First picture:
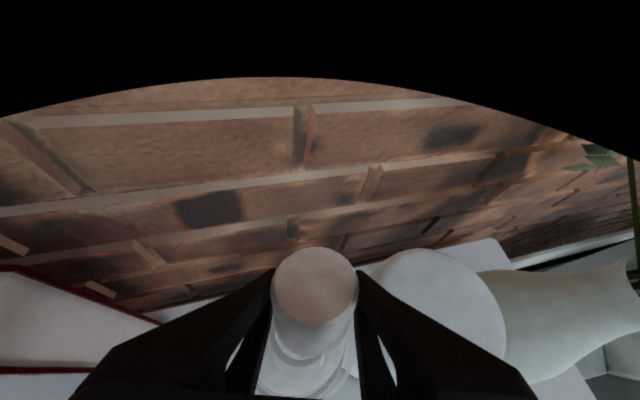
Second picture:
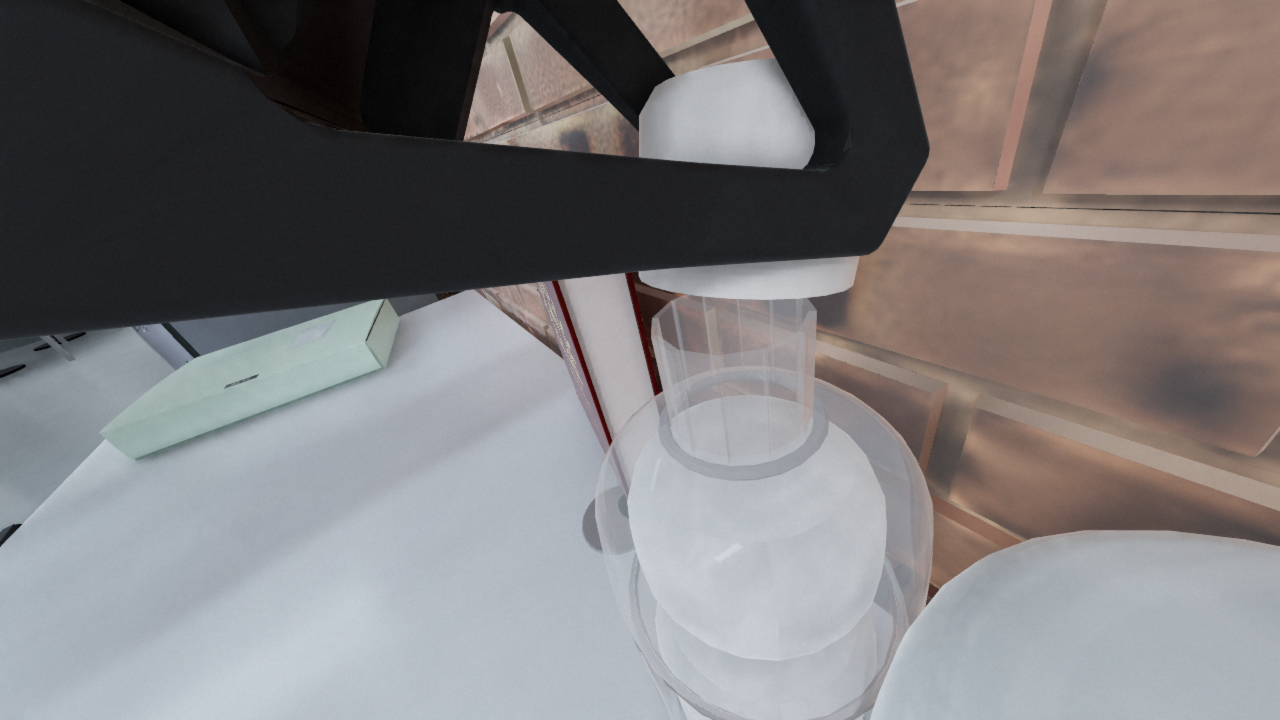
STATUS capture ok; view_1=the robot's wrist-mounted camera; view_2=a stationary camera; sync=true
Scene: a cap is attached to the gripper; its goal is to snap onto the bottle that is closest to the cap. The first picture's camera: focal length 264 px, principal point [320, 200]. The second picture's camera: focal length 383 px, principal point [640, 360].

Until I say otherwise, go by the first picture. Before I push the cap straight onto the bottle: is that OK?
No. Tilt the cap's top 4° to the right and 14° toward the bottom of the picture, pivoting on its leading end. Shift the cap 2 mm to the left and 2 mm toward the bottom of the picture. Then slide it straight on.
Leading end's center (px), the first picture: [312, 312]
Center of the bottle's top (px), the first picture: [306, 320]
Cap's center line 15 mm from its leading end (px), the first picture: [313, 298]
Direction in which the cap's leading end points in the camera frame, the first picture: [-0.06, 0.72, 0.69]
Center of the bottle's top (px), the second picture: [727, 314]
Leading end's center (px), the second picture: [740, 275]
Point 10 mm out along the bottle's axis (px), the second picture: [723, 267]
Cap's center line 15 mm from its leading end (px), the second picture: [748, 188]
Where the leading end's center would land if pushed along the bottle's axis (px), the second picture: [743, 314]
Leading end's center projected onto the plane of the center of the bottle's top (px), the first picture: [310, 315]
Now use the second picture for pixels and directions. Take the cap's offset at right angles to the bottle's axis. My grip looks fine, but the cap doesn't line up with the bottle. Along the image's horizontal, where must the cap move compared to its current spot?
To the left of it.
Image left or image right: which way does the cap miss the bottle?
Image right
